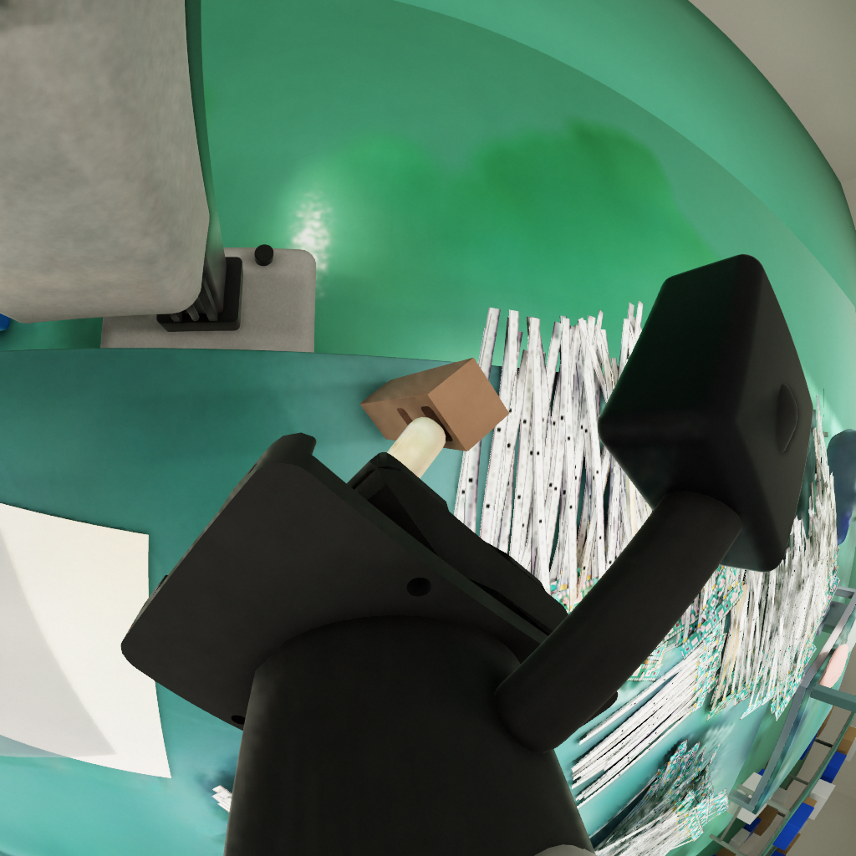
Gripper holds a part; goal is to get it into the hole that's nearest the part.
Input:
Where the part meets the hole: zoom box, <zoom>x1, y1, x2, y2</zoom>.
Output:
<zoom>380, 360, 490, 470</zoom>
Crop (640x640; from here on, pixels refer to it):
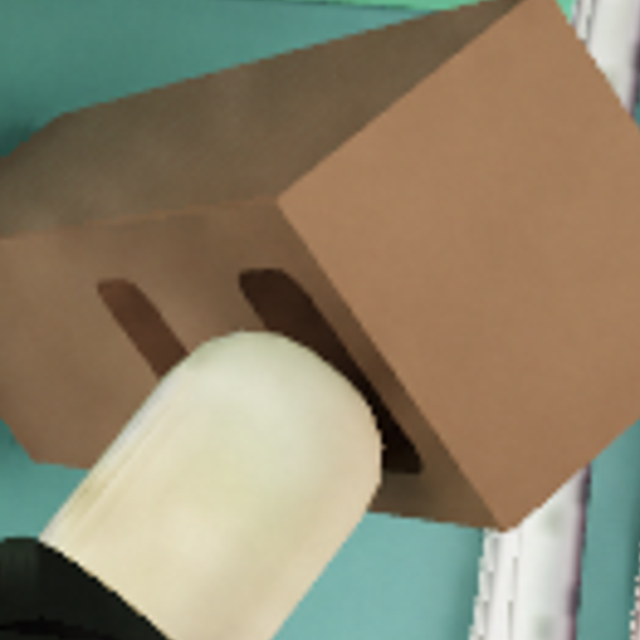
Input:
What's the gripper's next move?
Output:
Tilt the part's back end 11 degrees up in the image and 3 degrees closer to the camera, pivoting on its leading end. Twist it 13 degrees clockwise, as seen from its back end. Shift the part 5 mm farther from the camera. Then slide it straight in.
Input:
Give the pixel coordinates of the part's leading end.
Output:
[322, 371]
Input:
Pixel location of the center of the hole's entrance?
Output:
[329, 372]
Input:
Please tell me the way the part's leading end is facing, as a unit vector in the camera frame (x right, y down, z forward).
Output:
[0.60, -0.76, 0.24]
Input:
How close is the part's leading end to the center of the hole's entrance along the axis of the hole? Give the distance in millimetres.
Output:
2 mm
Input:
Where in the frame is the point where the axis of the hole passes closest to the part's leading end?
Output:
[309, 389]
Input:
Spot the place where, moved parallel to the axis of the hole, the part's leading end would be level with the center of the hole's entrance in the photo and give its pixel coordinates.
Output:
[342, 354]
